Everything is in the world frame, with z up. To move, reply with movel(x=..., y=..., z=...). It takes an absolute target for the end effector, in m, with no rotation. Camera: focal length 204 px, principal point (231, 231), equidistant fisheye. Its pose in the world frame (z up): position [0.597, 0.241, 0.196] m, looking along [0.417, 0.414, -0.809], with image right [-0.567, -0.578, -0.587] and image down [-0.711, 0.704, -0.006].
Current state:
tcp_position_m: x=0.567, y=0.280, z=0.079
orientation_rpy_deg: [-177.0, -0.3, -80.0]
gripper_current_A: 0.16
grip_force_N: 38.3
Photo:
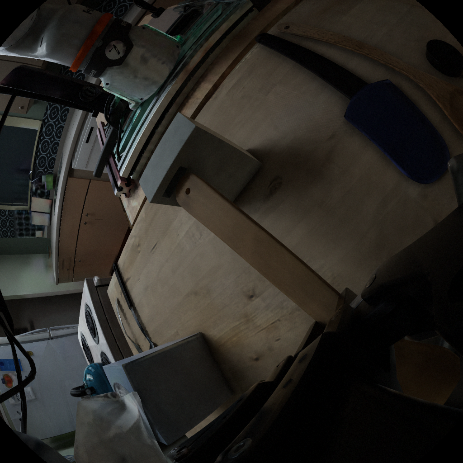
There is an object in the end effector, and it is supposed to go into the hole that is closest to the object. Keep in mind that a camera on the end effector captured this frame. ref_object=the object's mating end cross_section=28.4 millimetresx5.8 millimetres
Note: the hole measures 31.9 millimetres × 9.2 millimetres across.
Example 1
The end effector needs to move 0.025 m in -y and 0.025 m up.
movel(x=0.567, y=0.255, z=0.104)

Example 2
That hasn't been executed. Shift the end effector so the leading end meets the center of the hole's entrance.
movel(x=0.568, y=0.281, z=0.084)

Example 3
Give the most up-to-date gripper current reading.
0.16 A
